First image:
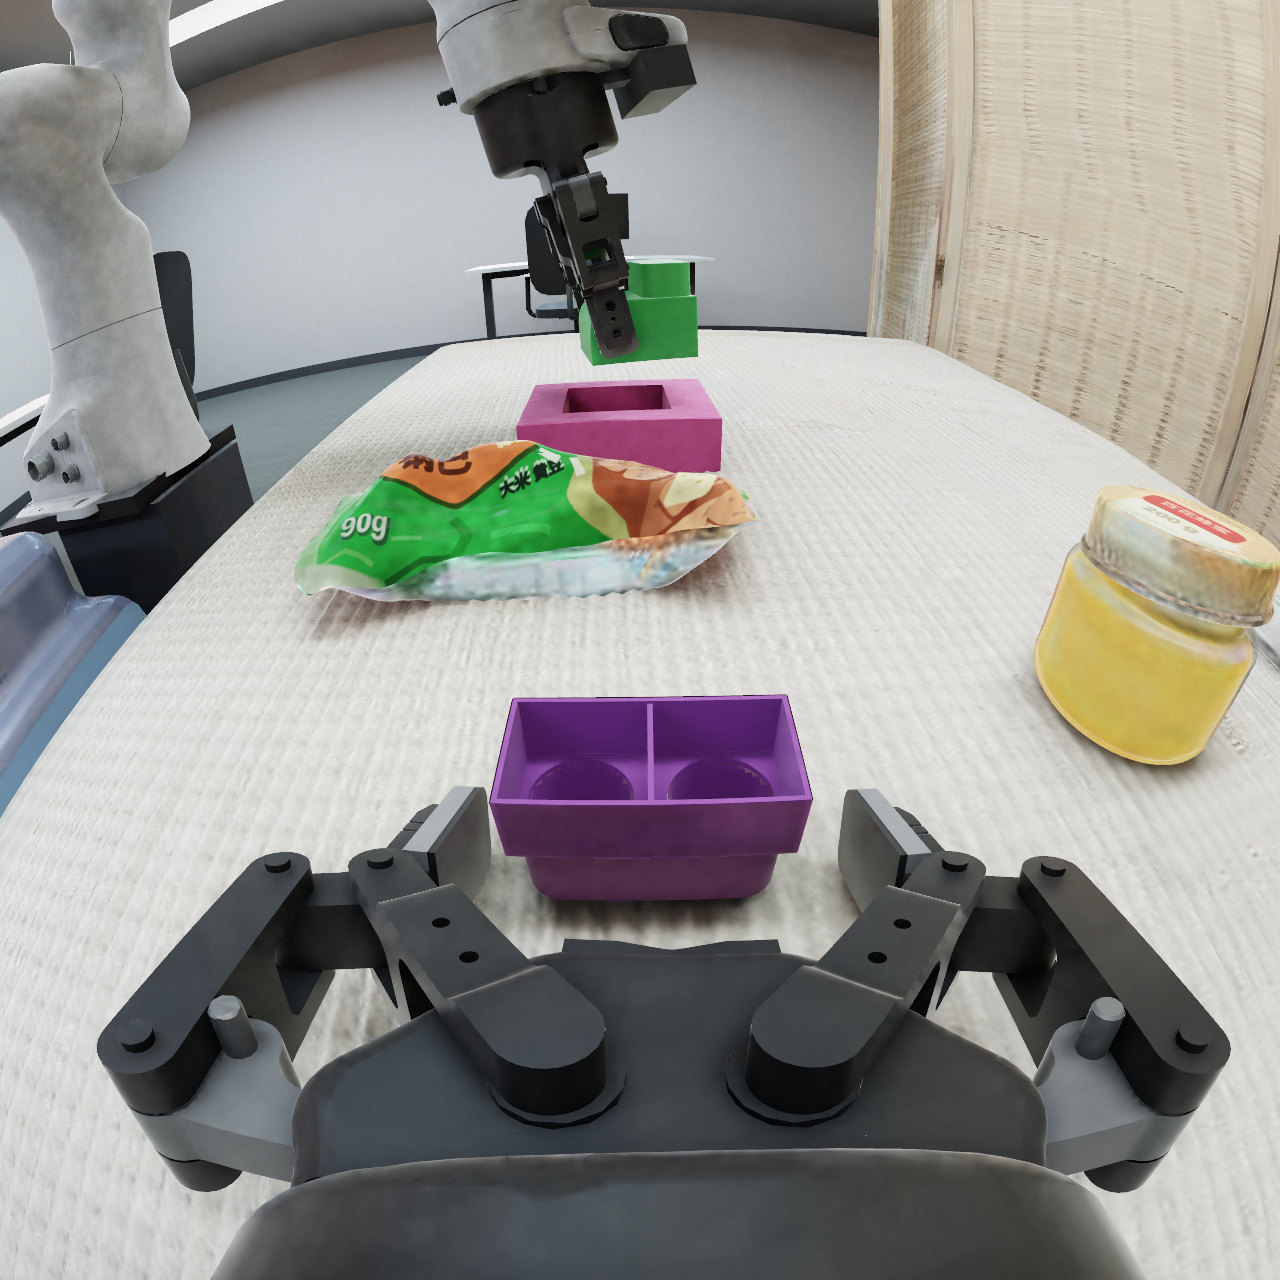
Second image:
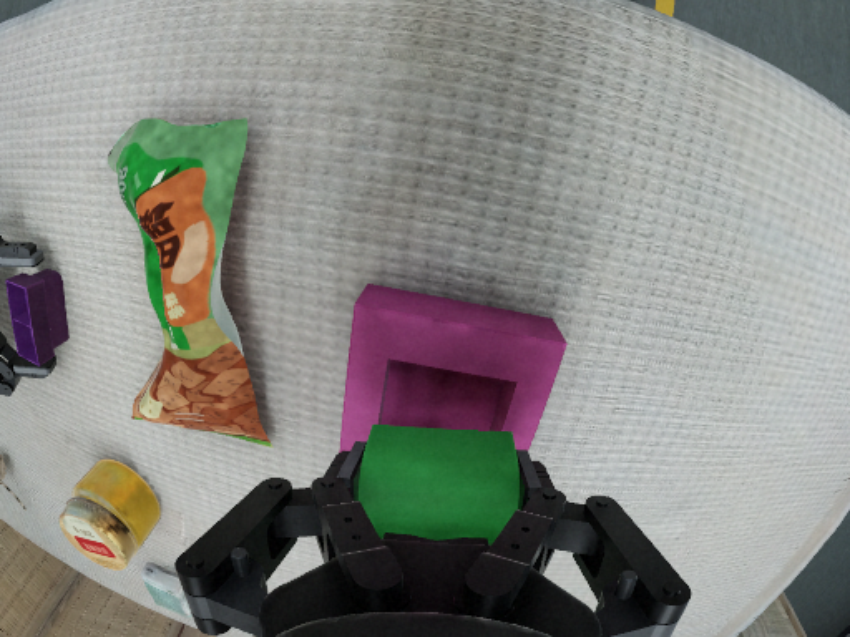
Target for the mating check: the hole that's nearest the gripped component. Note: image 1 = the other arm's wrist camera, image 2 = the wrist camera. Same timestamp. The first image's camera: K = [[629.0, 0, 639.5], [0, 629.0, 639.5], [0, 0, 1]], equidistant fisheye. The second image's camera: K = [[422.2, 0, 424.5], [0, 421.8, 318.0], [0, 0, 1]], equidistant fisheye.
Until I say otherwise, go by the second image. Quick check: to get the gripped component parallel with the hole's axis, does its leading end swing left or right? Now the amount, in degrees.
0 degrees
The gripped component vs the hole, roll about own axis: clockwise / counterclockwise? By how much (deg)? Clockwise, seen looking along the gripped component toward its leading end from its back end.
Counterclockwise, 8 degrees
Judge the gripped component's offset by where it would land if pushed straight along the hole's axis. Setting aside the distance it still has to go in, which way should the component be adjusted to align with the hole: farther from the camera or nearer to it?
Nearer
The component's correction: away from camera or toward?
Toward the camera.
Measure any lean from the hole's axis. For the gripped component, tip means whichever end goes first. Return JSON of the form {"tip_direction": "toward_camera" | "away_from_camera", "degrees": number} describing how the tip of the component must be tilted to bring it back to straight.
{"tip_direction": "toward_camera", "degrees": 2}
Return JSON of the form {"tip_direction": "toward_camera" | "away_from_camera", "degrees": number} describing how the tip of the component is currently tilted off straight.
{"tip_direction": "away_from_camera", "degrees": 2}
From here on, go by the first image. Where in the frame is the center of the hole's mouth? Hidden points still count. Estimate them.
[616, 397]
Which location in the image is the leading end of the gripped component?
[636, 351]
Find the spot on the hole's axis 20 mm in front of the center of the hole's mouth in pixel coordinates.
[615, 367]
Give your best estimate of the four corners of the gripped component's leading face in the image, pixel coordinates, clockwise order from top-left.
[580, 348], [672, 340], [698, 357], [592, 366]
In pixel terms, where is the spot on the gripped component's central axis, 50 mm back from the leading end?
[631, 274]
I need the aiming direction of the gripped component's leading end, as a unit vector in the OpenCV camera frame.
[0.05, 0.80, 0.60]
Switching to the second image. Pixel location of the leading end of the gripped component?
[439, 481]
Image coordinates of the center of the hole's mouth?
[440, 424]
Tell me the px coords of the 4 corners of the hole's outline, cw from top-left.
[387, 358], [517, 382], [485, 477], [372, 458]
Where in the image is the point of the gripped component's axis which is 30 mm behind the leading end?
[436, 526]
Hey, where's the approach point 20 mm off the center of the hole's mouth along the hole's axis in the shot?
[439, 447]
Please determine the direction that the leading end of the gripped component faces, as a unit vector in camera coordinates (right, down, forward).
[0.06, -0.33, 0.94]
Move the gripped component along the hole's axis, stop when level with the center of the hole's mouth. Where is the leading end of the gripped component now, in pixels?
[440, 444]
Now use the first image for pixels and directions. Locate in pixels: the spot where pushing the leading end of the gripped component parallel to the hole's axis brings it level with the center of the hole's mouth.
[637, 395]
